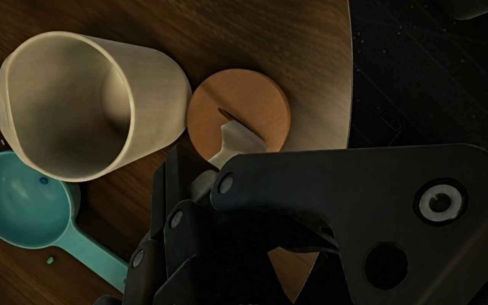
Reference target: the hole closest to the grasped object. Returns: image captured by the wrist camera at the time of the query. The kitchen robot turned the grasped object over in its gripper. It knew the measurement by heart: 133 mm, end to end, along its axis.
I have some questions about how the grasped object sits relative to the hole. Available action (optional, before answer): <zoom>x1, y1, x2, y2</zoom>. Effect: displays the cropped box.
<zoom>210, 70, 350, 210</zoom>
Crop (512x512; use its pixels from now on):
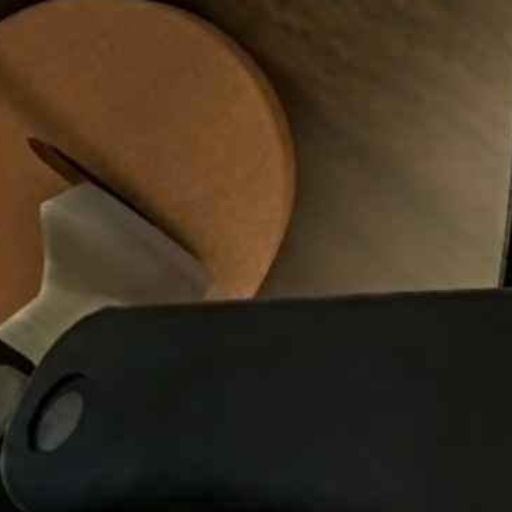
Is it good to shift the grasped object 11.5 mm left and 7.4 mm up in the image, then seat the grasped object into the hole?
Yes. It's already straight, so go ahead.
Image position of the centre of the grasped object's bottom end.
(150,233)
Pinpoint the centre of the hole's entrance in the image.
(95,189)
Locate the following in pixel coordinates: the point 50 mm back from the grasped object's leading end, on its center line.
(91,286)
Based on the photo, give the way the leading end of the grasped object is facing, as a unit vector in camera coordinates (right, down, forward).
[0.19, -0.21, 0.96]
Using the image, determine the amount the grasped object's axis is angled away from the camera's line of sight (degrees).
14°
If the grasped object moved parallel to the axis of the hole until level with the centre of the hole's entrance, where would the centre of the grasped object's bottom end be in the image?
(154,229)
